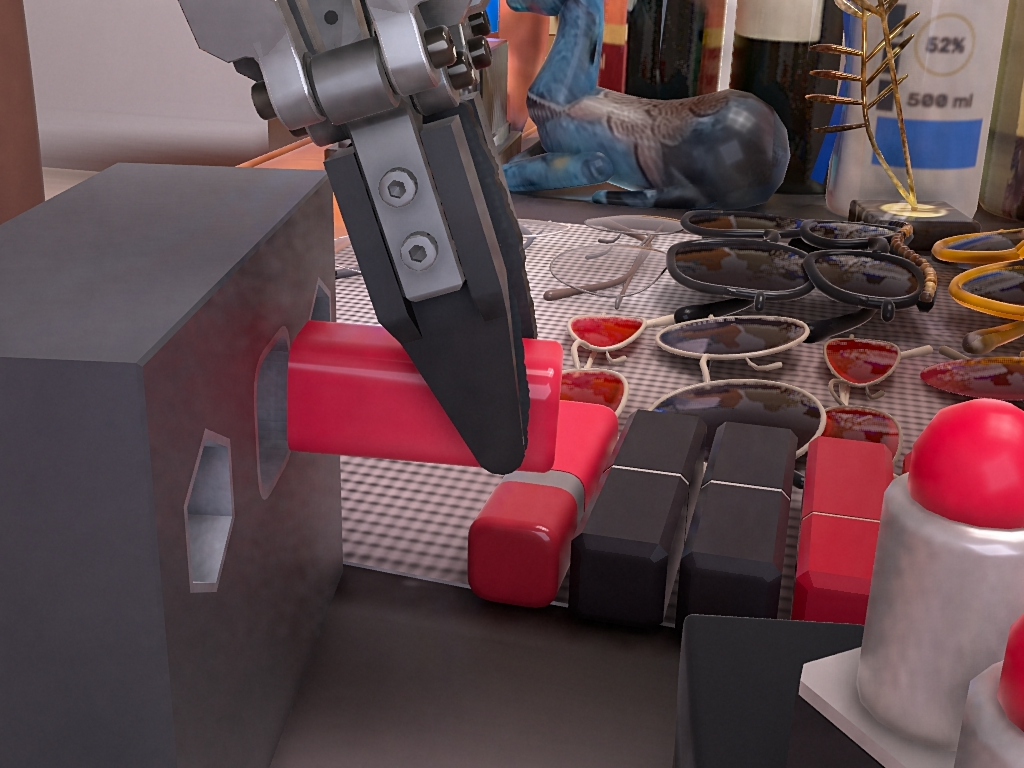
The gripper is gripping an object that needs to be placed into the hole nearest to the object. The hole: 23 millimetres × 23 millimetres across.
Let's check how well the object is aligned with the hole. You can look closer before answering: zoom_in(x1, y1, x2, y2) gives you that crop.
zoom_in(190, 200, 610, 620)
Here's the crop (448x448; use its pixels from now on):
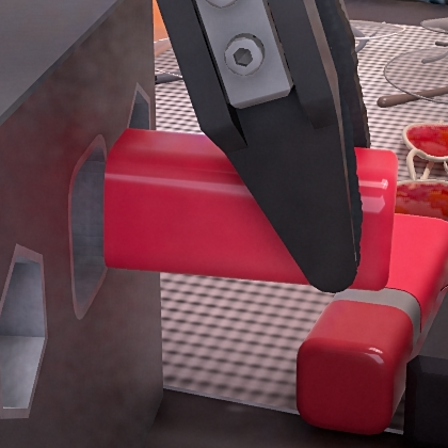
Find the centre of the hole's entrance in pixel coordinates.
(90,225)
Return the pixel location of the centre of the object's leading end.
(118,196)
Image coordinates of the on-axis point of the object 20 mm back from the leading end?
(237,206)
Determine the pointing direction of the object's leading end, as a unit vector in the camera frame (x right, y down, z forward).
[-1.00, -0.09, 0.04]
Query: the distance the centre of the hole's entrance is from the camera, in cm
21.6 cm
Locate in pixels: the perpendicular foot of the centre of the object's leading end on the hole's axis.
(107,225)
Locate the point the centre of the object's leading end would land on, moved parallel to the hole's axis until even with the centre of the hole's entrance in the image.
(102,196)
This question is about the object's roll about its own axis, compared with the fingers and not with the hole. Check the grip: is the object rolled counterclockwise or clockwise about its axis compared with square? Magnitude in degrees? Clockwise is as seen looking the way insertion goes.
1 degree clockwise
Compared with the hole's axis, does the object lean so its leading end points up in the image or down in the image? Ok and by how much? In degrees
2 degrees up
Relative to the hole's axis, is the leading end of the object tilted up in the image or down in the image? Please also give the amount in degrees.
2 degrees up
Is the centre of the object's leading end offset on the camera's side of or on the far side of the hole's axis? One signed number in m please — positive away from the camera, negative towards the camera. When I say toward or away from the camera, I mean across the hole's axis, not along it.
0.0072
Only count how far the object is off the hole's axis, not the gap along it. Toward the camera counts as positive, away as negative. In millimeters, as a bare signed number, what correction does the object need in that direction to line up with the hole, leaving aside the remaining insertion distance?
7.2
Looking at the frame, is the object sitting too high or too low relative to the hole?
Too high
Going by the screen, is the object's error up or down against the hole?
The error is up on the screen.
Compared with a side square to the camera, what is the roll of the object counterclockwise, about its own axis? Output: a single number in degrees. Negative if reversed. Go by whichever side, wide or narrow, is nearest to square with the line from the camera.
20
